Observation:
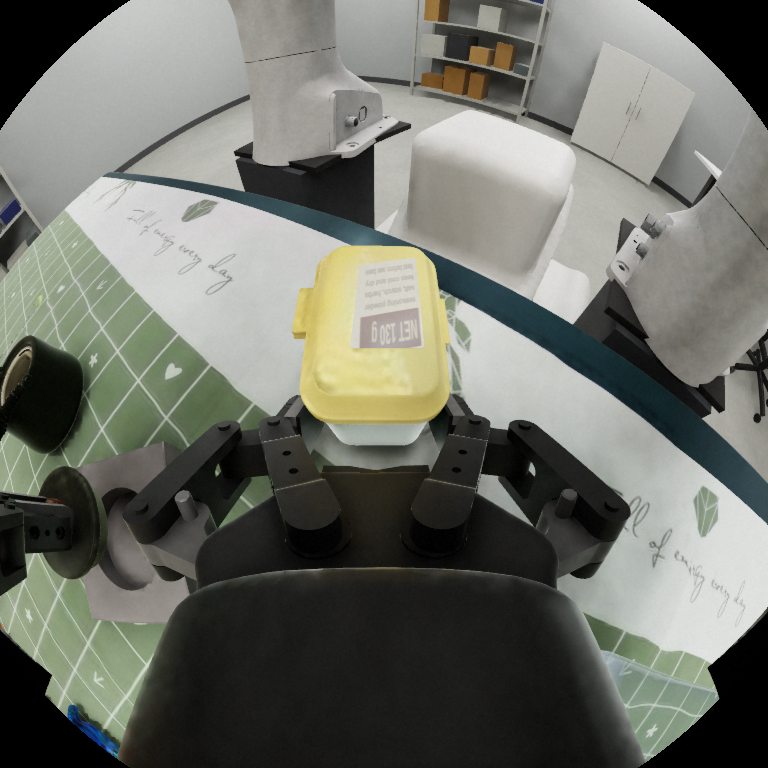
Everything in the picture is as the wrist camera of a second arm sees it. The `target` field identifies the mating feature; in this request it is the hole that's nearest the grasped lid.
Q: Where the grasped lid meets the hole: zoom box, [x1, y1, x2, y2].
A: [10, 440, 240, 670]
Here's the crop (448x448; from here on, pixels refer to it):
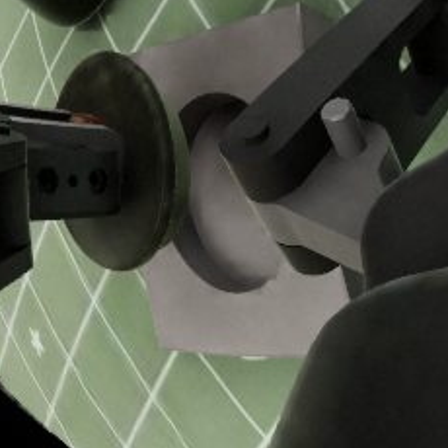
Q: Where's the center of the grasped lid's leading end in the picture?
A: [136, 164]
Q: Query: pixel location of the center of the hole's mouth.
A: [218, 192]
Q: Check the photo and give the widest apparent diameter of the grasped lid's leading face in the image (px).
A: 174 px
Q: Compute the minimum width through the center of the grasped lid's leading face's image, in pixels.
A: 99 px
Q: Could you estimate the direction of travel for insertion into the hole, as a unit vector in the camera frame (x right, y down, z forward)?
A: [-0.01, 0.42, 0.91]
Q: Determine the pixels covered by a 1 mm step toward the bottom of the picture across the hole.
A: 3.2
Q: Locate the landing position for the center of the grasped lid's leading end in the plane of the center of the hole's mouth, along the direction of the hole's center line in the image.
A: [200, 172]
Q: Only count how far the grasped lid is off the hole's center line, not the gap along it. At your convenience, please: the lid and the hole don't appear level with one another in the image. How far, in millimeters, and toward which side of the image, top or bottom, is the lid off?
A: Toward the top, 5.8 mm
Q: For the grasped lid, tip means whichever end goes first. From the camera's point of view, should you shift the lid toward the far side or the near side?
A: The near side
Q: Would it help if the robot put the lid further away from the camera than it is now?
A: No
